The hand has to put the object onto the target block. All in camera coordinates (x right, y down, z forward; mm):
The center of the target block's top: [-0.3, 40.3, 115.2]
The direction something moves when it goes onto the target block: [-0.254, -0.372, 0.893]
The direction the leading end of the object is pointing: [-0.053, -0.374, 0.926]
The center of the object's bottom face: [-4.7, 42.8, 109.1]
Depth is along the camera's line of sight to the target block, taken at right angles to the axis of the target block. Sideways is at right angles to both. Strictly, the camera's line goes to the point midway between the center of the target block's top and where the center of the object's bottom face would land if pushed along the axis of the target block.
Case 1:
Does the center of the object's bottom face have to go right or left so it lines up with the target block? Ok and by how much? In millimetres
right, 6 mm
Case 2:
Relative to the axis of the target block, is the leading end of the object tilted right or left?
right
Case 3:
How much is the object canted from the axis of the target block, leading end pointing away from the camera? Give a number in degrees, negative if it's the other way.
3.4
